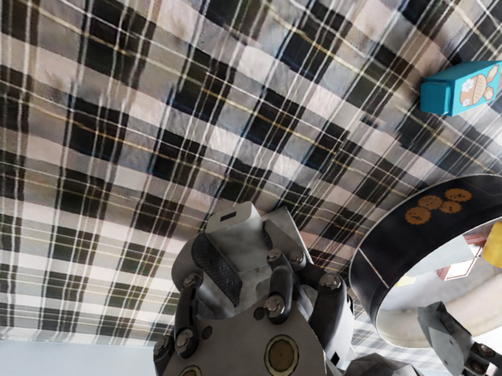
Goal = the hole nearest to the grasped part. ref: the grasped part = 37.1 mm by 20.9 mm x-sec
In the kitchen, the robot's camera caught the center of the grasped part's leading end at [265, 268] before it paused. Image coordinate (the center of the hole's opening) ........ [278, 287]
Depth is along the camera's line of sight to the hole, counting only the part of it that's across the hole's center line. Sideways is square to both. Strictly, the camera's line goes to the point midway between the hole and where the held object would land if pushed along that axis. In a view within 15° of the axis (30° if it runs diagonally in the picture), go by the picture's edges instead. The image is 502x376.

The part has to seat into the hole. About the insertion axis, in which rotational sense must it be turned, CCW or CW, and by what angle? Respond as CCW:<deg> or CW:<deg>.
CCW:9
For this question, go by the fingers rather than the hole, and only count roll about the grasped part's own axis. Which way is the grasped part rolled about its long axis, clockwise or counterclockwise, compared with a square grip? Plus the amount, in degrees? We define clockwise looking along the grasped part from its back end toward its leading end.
Clockwise, 7°
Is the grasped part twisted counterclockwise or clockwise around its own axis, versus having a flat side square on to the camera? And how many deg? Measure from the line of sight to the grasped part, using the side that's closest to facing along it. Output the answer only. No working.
Clockwise, 28°
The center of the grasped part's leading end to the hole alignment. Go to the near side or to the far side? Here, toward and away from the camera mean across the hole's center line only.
Near side
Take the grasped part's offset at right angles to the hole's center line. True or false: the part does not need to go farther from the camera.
True
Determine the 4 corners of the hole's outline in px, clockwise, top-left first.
[254, 284], [296, 265], [305, 290], [258, 310]
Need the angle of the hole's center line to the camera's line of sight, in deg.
37°
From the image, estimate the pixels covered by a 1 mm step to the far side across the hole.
1.1
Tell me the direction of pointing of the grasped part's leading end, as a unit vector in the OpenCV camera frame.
[0.45, 0.76, 0.47]
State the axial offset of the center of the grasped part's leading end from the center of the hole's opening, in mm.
3.1 mm
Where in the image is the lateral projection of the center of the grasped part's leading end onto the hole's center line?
[276, 284]
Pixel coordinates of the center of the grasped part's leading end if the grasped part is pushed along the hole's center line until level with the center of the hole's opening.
[267, 270]
